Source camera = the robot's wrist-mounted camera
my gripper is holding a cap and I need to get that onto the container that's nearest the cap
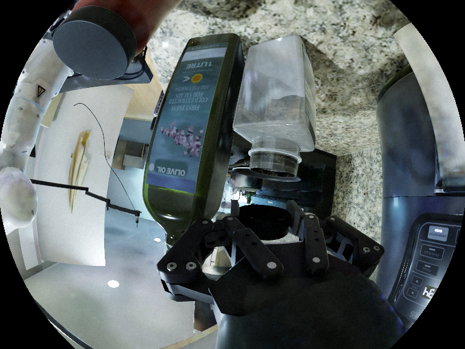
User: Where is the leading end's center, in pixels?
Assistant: (264, 211)

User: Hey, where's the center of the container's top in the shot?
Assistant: (272, 173)

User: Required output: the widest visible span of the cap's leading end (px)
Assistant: 55 px

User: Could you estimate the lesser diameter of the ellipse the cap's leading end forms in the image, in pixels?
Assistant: 15 px

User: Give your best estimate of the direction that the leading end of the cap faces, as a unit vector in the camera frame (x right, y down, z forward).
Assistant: [0.07, -1.00, -0.07]

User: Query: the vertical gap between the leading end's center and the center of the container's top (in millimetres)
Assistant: 39.0 mm

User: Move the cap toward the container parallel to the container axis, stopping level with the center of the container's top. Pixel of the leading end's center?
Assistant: (270, 172)

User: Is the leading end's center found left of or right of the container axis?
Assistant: Left

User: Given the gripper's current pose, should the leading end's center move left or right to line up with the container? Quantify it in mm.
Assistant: Right, 2.7 mm

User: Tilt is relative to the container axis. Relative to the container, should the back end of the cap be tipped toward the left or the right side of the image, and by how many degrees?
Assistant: Toward the left side, 3.2 degrees

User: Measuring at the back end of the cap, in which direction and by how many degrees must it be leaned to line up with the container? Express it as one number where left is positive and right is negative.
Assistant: +3.2°

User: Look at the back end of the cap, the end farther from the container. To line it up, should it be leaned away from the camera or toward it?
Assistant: Toward it

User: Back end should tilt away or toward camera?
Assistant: toward
